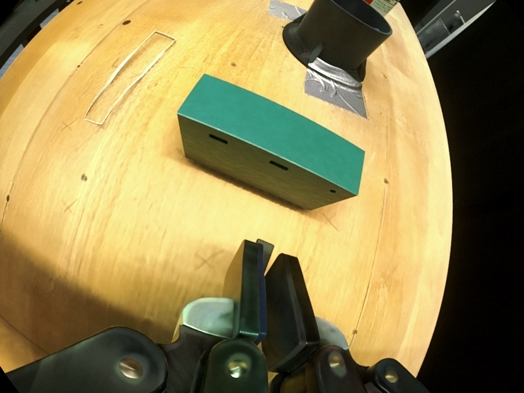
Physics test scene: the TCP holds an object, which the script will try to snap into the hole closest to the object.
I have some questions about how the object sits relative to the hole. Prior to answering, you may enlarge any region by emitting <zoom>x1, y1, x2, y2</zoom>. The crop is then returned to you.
<zoom>210, 130, 370, 290</zoom>
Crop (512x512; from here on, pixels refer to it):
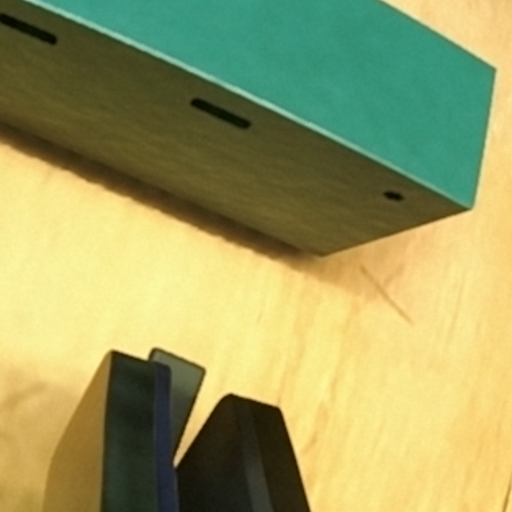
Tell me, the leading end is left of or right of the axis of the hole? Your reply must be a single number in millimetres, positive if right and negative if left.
6
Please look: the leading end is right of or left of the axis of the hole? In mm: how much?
6 mm right
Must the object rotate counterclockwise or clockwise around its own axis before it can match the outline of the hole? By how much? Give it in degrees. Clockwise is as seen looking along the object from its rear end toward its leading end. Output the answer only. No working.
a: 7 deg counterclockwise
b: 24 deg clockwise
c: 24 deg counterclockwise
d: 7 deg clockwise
a
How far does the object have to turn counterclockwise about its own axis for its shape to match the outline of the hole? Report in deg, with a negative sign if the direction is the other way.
7
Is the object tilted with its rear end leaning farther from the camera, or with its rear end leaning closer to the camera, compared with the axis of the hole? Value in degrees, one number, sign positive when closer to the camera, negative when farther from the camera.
1
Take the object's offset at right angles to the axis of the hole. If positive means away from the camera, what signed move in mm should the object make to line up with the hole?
+2 mm
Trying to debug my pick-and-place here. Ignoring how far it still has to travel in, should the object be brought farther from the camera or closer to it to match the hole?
Farther
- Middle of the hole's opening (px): (220, 113)
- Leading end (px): (180, 356)
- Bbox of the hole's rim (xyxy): [187, 95, 254, 131]
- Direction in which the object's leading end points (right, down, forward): [0.34, -0.89, 0.29]
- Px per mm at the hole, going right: 6.9
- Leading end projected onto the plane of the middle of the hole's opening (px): (261, 120)
